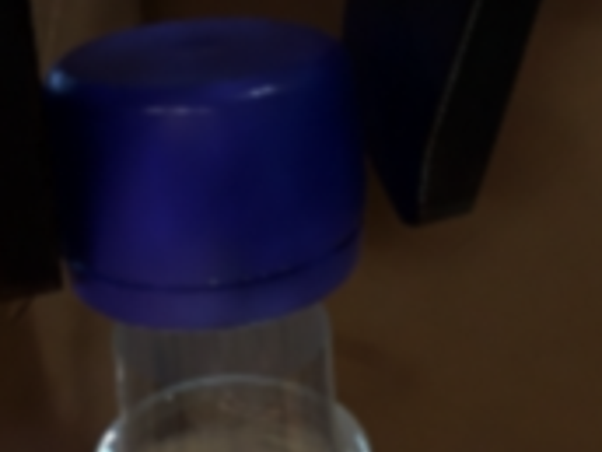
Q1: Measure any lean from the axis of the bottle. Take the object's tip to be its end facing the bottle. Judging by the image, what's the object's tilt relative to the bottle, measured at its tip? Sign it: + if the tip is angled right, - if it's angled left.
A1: 2°

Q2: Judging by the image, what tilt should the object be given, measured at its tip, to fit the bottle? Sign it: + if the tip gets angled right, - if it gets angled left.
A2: -2°

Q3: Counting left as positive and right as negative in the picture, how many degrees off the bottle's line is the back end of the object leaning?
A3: 2°

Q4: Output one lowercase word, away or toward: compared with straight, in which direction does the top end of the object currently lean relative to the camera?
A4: away
